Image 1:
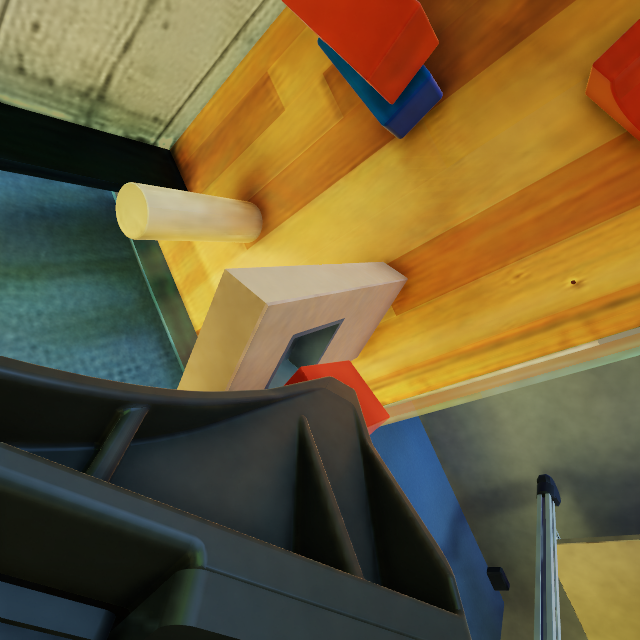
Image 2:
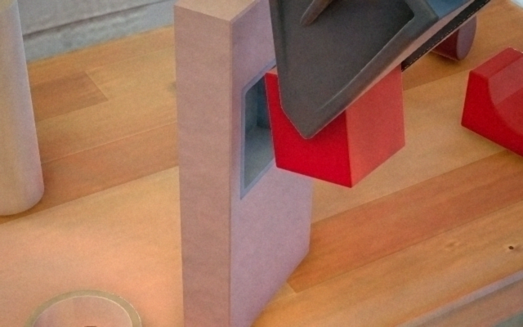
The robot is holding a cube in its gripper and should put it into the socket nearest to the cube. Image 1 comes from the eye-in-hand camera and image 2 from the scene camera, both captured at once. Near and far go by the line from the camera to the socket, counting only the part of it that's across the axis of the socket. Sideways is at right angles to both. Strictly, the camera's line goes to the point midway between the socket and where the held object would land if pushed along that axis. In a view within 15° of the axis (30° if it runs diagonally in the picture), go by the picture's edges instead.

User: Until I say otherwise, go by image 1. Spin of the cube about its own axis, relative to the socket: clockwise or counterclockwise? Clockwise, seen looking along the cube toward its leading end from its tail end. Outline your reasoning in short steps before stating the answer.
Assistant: Across its leading end, its midline runs from [285, 406] to [326, 362]
Matched to the socket, that would run from [286, 406] to [325, 362]
So it's rolled about 2° clockwise
Answer: clockwise
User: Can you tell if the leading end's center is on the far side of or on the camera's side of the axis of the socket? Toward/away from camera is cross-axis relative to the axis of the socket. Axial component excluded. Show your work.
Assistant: Image 1: leading end at [305, 385], socket at [302, 360]
Image 2: leading end at [298, 102], socket at [271, 116]
Let g be the gap along the axis, d the offset away from image 1's camera, and s the offset downward in image 1
s ≈ 6.6 mm
In image 1 it looks 7.3 mm out along the axis: 0.95 g + 0.31 d - 0.01 s = 7.3
In image 2 it looks -6.7 mm across the axis (down is positive): 1.0 d + 0.05 s = -6.7
Solving: g = 10.0 mm, d = -7.0 mm
Answer: camera's side
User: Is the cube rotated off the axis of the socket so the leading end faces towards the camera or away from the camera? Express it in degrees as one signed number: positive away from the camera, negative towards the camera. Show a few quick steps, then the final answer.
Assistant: If it were straight, the cube would be seen about 75° from end-on
It's seen about 72° from end-on
Its tail end leans 75 - 72 = 3° towards the camera, so its leading end points away from the camera
Answer: +3
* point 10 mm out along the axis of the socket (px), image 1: [319, 375]
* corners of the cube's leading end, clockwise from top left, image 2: [263, 72], [322, 37], [331, 128], [274, 168]
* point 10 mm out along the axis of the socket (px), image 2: [299, 125]
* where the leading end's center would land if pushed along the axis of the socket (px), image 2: [269, 92]
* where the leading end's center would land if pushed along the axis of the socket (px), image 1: [287, 369]
